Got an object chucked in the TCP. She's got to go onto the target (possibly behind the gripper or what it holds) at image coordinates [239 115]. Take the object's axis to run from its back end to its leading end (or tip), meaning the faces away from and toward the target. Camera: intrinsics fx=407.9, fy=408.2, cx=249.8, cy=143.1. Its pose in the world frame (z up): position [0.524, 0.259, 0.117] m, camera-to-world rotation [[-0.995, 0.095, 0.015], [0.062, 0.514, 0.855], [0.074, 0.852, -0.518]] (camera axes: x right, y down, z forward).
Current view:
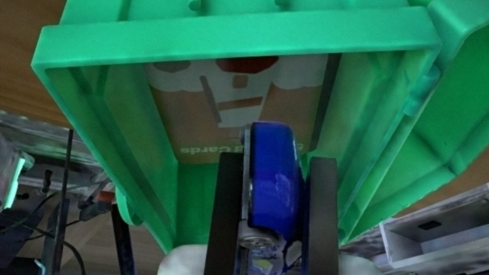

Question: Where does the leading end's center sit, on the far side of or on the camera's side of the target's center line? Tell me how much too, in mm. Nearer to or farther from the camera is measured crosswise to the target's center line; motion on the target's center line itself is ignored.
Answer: 2.5 mm to the camera's side
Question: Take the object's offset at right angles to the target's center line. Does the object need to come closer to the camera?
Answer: No.
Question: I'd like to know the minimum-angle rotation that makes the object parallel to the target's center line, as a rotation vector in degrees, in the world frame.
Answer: [0, -6, 0]
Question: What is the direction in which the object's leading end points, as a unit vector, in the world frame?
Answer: [-0.10, 0.01, -0.99]
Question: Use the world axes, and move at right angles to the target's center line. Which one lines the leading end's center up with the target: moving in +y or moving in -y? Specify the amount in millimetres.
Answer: 2.4 mm +y
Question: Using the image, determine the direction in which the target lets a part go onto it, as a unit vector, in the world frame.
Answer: [0.00, 0.00, -1.00]
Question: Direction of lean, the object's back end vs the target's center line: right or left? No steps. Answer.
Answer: Left
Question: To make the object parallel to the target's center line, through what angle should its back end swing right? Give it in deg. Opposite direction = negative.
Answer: 6
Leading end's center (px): (262, 166)
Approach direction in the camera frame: [-0.07, -0.85, 0.52]
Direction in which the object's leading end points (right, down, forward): [0.03, -0.85, 0.52]
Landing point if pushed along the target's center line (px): (256, 110)
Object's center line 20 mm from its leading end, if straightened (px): (267, 223)
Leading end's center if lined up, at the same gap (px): (243, 171)
